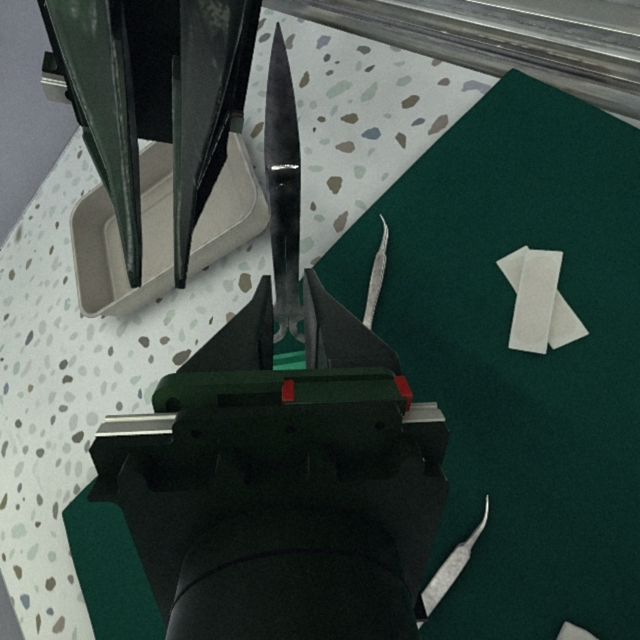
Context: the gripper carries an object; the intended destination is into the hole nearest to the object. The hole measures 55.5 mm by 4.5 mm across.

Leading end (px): (289, 343)
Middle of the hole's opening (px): (283, 361)
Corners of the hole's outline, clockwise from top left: (235, 365), (327, 350), (329, 357), (236, 372)
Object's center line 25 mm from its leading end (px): (287, 312)
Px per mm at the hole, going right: 1.7
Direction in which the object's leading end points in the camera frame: [-0.04, 0.66, 0.75]
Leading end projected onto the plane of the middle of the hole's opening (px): (290, 361)
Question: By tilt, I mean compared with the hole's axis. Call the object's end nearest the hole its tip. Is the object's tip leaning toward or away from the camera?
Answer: It's leaning toward the camera.
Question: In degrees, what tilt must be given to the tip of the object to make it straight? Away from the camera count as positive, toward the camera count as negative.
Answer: +6.2°
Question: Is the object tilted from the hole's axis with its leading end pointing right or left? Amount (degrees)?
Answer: 0.8° left
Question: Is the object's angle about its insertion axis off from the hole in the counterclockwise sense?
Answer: No.
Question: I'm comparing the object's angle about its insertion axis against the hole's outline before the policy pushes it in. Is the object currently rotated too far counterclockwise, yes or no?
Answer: No.
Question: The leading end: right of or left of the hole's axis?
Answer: Right
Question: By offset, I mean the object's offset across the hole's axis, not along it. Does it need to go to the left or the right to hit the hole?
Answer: left
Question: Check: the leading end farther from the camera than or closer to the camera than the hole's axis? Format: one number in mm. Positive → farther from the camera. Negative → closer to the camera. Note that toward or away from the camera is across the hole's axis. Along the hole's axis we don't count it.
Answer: -0.6
